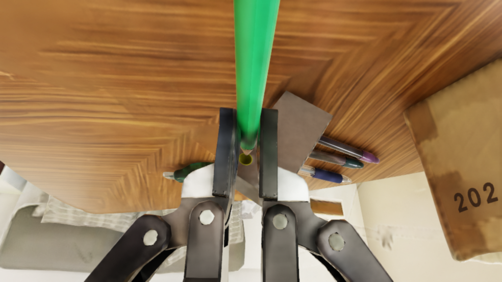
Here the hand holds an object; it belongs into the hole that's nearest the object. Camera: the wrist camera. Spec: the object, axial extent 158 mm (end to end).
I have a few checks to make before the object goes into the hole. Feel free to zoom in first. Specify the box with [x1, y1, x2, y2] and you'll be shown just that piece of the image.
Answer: [200, 100, 300, 200]
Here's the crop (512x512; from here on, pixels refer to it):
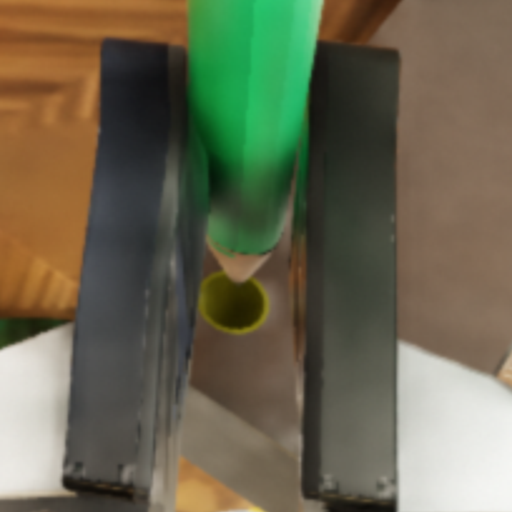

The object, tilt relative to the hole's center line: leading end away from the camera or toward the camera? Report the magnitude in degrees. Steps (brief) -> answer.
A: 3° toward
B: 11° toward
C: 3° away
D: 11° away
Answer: If it were straight, the object would be seen about 27° from end-on
It's seen about 16° from end-on
Its tail end leans 27 - 16 = 11° toward the camera, so its leading end points away from the camera
So: D

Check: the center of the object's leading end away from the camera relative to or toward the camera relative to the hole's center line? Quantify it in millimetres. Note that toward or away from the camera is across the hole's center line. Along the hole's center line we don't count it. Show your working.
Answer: Leading end at (237, 285), hole at (232, 301)
Gap along the axis ≈ 2.1 mm
Pushed straight in, it lands at (236, 293)
Its miss has a component of 8.4 px away from the camera
Scale that way ≈ 7.65 px/mm
Offset = 8.4 / 7.65 = 1.1 mm
So: away, 1.1 mm

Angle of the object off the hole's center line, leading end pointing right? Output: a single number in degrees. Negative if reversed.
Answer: +1

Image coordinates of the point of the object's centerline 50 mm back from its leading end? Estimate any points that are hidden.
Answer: (250, 110)

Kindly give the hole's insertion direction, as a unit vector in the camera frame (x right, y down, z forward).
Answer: [-0.06, 0.50, 0.86]

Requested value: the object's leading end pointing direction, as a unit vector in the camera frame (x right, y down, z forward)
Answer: [-0.04, 0.34, 0.94]
